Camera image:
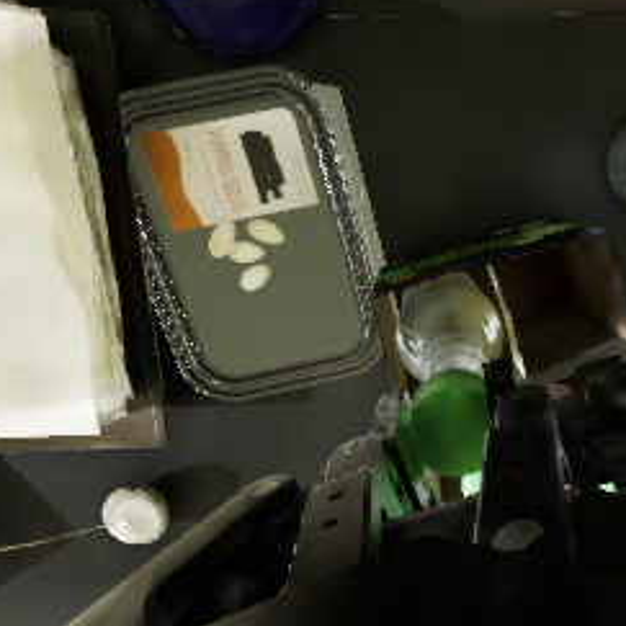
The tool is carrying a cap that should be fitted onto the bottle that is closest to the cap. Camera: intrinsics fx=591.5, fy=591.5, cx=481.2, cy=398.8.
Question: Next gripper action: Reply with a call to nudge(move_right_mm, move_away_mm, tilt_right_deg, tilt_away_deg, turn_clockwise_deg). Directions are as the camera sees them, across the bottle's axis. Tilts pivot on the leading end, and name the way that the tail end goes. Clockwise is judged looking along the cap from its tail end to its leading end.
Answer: nudge(3.8, 7.7, 3, 0, 0)
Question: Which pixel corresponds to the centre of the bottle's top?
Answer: (461, 381)
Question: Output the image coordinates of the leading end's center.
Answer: (456, 410)
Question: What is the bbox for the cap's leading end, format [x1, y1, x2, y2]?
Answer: [411, 368, 499, 449]
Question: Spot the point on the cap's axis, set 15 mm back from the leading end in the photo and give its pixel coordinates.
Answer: (457, 431)
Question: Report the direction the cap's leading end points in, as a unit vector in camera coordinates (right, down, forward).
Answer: [-0.06, -0.35, 0.94]
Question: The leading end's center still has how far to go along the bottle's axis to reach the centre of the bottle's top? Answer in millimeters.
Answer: Can't tell exactly from this far: probably 30 to 53 mm. A closer look would help.
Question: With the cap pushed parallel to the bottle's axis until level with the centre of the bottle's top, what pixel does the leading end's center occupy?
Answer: (446, 363)
